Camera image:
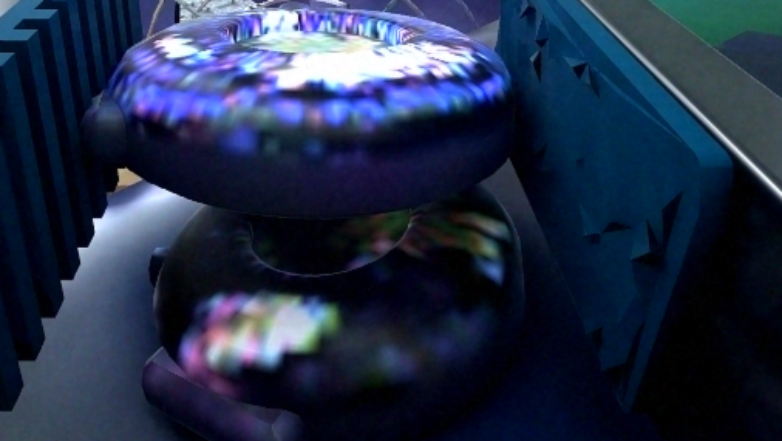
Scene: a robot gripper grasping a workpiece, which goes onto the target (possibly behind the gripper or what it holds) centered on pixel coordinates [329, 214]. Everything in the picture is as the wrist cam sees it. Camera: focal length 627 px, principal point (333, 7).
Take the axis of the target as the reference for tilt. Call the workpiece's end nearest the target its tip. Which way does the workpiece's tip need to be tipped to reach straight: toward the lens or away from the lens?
Away from the lens, by 5°.
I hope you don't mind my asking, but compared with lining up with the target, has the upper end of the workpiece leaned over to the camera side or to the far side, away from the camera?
Far side
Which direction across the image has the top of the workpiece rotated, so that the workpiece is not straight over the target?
Right
